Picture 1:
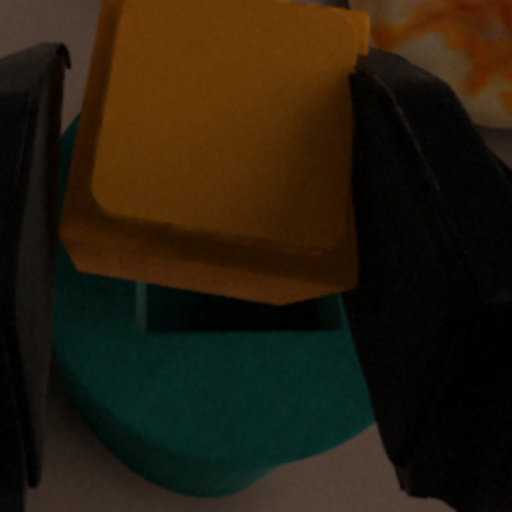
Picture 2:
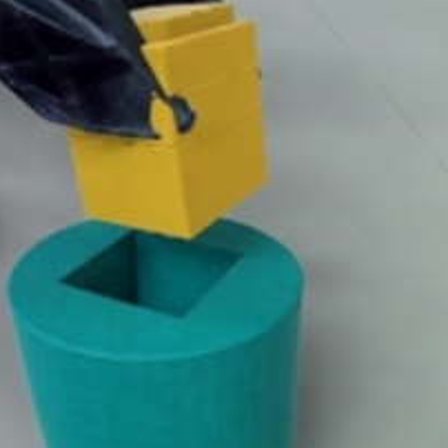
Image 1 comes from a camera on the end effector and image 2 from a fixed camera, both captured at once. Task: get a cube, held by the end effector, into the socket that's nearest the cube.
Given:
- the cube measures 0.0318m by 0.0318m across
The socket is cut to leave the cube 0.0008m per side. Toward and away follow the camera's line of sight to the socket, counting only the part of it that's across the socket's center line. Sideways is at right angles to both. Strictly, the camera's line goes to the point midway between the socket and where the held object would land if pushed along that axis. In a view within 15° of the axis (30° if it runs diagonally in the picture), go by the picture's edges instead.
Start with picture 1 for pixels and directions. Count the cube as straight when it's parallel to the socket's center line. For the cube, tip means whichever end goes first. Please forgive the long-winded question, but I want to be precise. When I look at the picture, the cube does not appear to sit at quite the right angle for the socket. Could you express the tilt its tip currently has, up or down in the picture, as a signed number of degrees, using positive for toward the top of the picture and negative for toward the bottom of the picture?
+7°
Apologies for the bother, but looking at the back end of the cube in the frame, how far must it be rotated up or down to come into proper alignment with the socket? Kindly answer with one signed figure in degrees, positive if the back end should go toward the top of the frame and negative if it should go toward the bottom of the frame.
+7°
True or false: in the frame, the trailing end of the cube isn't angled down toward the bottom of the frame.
False
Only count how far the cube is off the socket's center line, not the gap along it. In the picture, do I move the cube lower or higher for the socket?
Move it lower in the picture.
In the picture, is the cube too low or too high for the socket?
It's too high in the picture.
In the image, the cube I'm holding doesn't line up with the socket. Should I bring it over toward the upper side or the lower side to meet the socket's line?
lower
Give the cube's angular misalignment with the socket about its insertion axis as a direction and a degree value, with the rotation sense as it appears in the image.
clockwise 9 deg
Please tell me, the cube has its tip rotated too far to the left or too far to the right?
Too far to the left.
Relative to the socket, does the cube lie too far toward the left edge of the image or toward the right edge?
It lies too far toward the left edge.
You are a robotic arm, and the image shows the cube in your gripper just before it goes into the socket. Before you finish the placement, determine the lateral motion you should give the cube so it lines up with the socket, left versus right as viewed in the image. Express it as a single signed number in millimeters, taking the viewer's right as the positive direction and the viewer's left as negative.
+6.4 mm
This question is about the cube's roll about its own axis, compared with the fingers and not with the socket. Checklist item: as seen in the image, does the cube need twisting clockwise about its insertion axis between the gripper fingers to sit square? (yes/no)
No
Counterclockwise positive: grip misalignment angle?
-9°
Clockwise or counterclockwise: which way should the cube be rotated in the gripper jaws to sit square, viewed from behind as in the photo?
Counterclockwise
